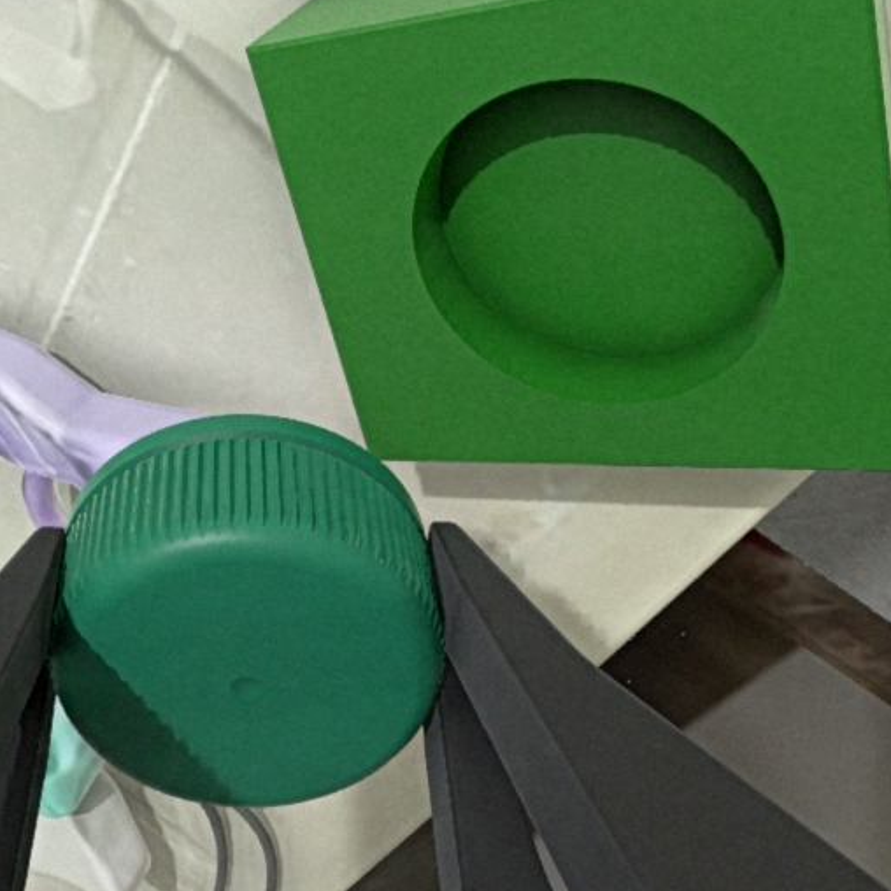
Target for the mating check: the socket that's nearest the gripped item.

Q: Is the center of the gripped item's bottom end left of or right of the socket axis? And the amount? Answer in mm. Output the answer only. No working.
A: 17 mm left

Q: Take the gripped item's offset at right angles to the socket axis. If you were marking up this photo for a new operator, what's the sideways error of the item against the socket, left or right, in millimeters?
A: Left, 17 mm

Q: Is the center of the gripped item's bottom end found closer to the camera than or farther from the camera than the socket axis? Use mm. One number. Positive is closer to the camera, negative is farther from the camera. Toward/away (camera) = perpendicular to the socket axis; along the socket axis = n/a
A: -35

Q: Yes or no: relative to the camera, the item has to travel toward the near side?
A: Yes

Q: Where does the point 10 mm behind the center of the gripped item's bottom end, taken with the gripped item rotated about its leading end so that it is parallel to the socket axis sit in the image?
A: [206, 620]

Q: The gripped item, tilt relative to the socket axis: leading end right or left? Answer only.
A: Left

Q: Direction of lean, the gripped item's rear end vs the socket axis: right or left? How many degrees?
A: 23 deg right

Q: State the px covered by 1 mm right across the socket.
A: 8.2

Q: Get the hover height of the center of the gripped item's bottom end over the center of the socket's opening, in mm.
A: 41

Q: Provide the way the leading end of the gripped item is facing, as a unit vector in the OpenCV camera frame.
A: [0.01, -0.48, 0.88]

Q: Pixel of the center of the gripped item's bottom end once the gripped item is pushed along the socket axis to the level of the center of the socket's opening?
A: [367, 375]

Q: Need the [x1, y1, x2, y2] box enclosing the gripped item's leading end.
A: [63, 413, 426, 690]

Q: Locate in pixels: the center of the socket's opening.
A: [586, 251]

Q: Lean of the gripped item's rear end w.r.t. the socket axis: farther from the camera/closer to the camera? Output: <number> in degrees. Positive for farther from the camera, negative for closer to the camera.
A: -11

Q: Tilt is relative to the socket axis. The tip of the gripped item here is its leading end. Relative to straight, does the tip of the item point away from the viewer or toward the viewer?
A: away

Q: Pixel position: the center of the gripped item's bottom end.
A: [244, 562]

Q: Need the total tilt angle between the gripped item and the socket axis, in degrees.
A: 25
